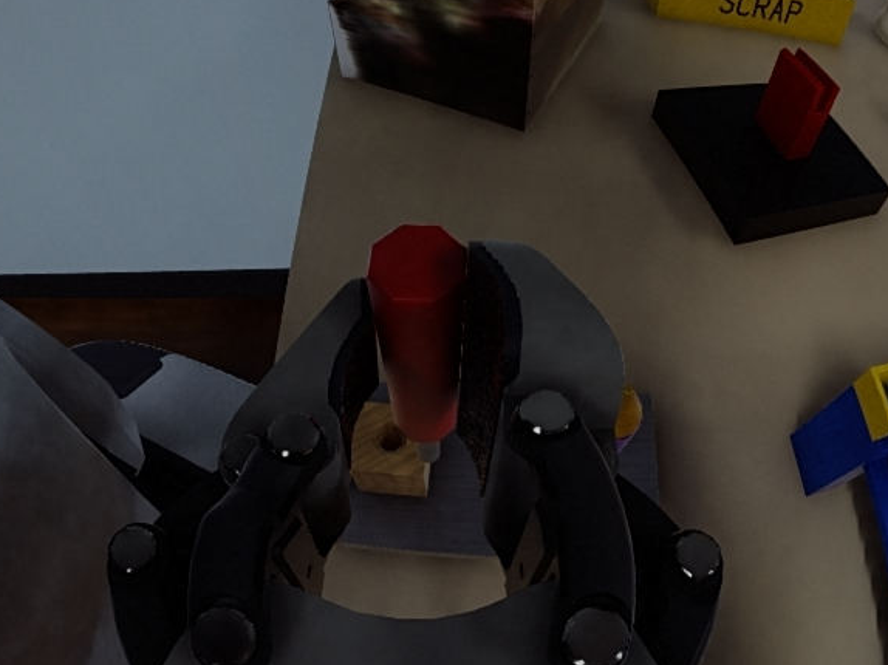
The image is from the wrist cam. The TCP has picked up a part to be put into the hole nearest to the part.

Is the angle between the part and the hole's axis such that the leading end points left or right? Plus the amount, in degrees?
left, 0.8°
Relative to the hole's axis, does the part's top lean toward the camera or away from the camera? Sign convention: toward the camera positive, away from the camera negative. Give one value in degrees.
1.6
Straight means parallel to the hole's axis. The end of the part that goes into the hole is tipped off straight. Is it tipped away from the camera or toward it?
away
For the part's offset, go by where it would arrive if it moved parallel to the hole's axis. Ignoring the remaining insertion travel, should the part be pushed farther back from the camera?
Yes.
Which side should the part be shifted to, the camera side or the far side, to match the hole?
The far side, 13.8 mm.
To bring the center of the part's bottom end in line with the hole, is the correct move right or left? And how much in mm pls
left, 13.1 mm
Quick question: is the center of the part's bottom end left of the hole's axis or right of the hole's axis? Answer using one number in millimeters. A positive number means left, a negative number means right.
-13.1
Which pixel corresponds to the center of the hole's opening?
(389, 437)
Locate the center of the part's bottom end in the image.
(428, 452)
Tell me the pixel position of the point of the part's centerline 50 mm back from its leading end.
(425, 403)
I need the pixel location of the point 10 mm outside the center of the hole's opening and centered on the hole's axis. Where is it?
(387, 429)
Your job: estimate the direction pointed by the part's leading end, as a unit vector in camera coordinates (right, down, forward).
[0.06, 0.60, 0.80]
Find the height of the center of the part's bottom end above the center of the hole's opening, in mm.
13.5 mm
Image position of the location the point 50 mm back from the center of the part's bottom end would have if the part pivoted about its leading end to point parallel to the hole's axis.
(422, 399)
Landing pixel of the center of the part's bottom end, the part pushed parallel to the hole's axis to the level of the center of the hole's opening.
(429, 463)
